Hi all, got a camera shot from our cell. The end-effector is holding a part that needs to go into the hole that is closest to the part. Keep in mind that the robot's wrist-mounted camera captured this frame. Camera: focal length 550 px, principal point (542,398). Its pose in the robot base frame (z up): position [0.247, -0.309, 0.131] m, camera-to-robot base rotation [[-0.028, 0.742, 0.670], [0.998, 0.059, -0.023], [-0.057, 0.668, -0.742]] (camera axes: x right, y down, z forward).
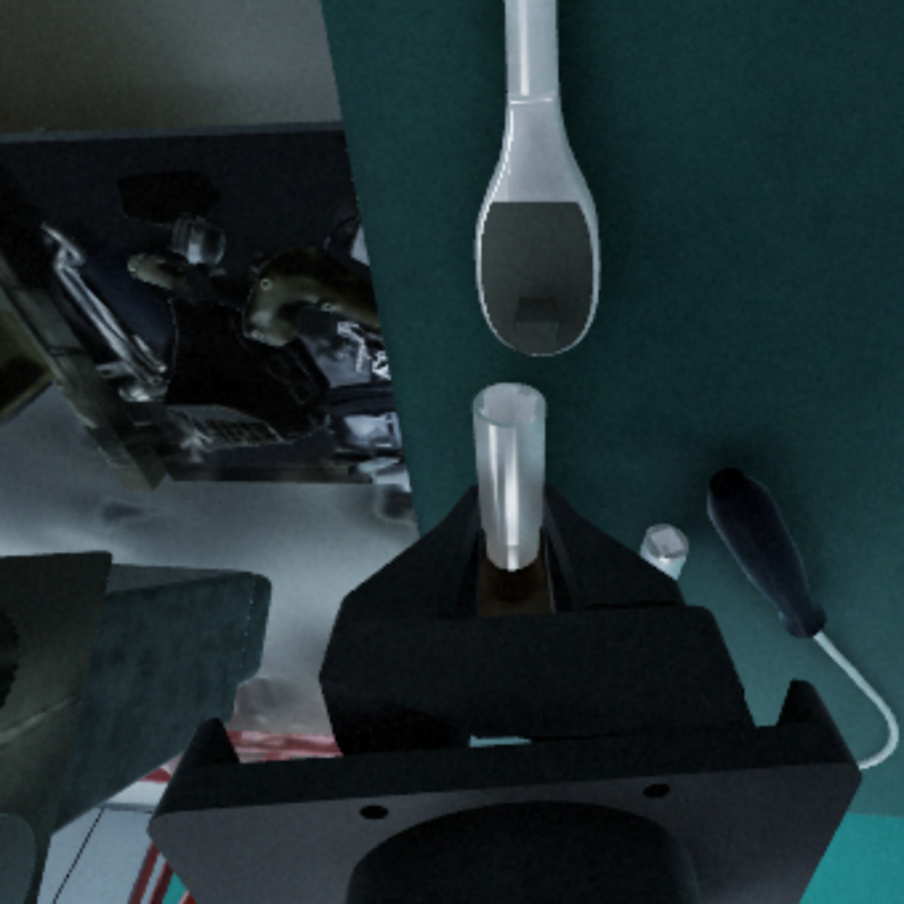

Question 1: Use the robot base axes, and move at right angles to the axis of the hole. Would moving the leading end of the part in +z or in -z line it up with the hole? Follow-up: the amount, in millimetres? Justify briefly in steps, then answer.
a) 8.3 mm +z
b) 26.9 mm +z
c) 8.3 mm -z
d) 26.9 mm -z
Move right ≈ -0.4 mm, along [0.00, 0.99, -0.11]
Move away from the camera ≈ -8.3 mm, along [0.00, -0.11, -0.99]
z: -0.4 × -0.11 + -8.3 × -0.99 = 8.3 mm
Answer: a
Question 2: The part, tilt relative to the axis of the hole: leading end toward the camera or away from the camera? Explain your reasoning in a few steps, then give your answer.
If it were straight, the part would be seen about 33° from end-on
It's seen about 38° from end-on
Its rear end leans 38 - 33 = 5° away from the camera, so its leading end points toward the camera
Answer: toward
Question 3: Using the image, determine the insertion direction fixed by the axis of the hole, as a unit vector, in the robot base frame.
[1.00, 0.00, 0.00]
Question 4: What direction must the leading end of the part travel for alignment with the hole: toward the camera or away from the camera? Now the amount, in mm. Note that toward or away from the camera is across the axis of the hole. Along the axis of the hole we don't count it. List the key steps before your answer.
Leading end at (512,549), hole at (512,572)
Gap along the axis ≈ 1.0 mm
Pushed straight in, it lands at (512,551)
Its miss has a component of 21.5 px away from the camera
Scale that way ≈ 2.58 px/mm
Offset = 21.5 / 2.58 = 8.3 mm
Answer: toward, 8.3 mm
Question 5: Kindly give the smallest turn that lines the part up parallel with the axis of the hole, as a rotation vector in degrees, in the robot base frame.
[0, 5, -1]
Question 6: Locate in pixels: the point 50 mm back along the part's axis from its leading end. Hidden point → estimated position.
(510,441)
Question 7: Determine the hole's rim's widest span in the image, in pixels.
64 px
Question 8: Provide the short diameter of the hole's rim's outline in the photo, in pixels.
58 px
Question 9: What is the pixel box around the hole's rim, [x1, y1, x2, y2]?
[480, 545, 544, 602]
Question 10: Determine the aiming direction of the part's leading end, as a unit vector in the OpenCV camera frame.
[-0.02, 0.80, 0.60]
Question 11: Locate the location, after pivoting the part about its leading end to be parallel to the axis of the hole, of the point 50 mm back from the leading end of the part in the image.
(511,452)
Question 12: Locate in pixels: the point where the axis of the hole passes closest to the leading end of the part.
(512,571)
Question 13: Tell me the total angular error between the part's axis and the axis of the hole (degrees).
5°
